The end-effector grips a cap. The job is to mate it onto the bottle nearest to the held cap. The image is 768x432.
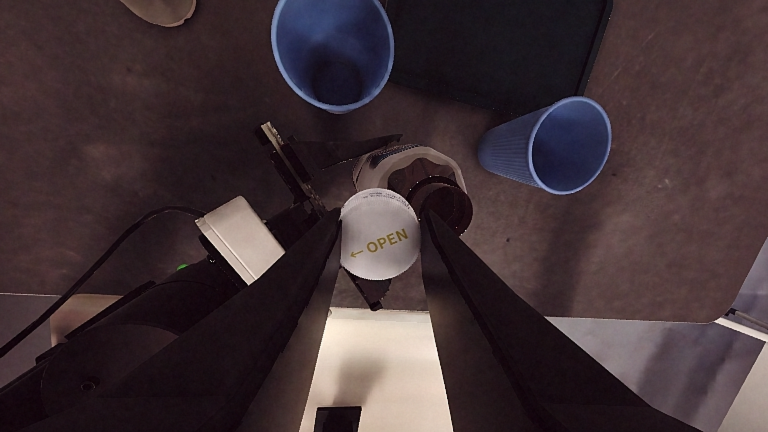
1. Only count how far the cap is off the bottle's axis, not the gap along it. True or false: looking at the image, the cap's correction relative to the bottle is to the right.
True
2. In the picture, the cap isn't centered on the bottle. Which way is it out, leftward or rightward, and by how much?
Leftward, 30.9 mm
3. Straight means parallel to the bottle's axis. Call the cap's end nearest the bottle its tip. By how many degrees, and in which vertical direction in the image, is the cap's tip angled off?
7° up
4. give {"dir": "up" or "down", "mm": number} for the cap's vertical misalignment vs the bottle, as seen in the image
{"dir": "down", "mm": 1.7}
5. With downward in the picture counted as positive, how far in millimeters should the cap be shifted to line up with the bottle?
-1.7 mm
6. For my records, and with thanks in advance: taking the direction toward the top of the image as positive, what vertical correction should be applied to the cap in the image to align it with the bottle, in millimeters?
+1.7 mm
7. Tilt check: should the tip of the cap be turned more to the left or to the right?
left
